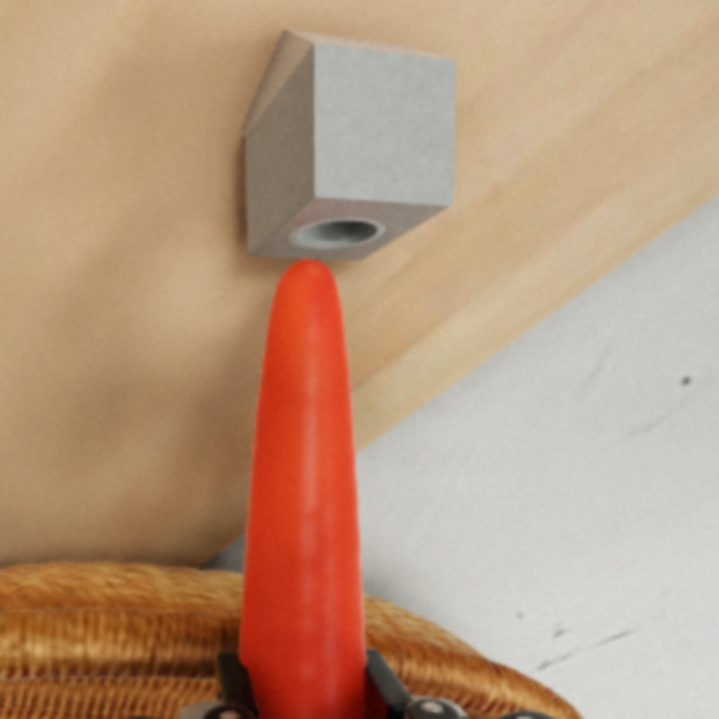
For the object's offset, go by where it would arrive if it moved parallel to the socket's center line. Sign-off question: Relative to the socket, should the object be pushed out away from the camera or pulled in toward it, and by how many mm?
Out away from the camera, 3 mm

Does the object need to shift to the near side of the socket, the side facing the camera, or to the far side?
far

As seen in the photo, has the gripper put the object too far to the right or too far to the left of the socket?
It has put it too far to the left.

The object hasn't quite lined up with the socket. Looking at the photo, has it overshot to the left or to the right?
It has overshot to the left.

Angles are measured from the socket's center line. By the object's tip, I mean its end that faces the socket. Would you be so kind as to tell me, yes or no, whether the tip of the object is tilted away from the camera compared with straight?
No
